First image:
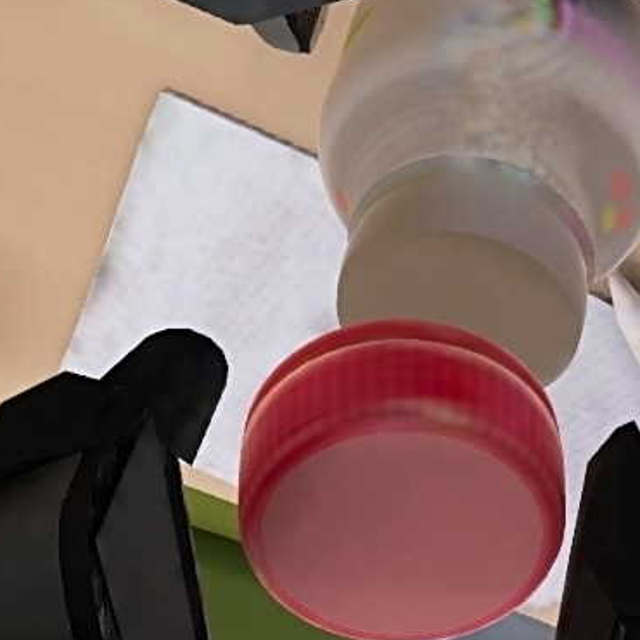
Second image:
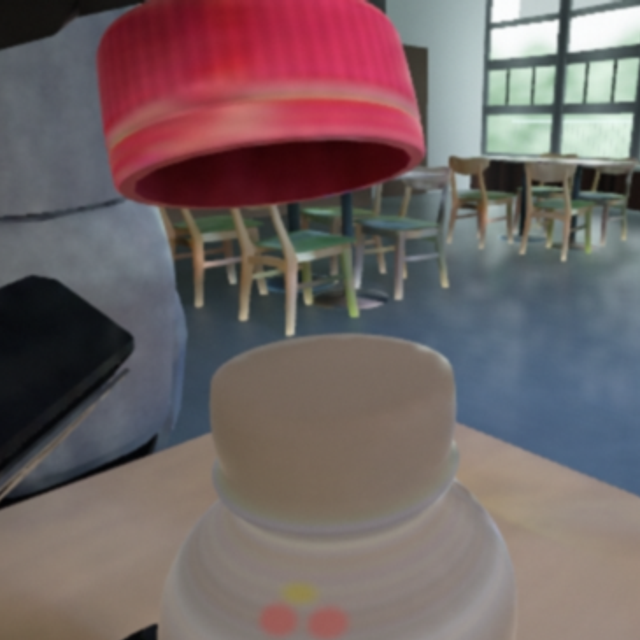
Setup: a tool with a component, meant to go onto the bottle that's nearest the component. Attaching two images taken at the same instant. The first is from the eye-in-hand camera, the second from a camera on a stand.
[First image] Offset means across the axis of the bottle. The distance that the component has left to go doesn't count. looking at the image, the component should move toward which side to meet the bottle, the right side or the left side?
the right side
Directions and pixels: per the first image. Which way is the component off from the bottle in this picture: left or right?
left
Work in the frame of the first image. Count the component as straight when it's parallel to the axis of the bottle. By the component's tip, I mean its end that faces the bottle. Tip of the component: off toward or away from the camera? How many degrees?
Away, 15°
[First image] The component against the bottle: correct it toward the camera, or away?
away
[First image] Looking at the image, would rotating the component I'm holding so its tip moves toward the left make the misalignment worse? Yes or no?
Yes
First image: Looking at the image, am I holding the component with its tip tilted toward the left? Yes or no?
Yes
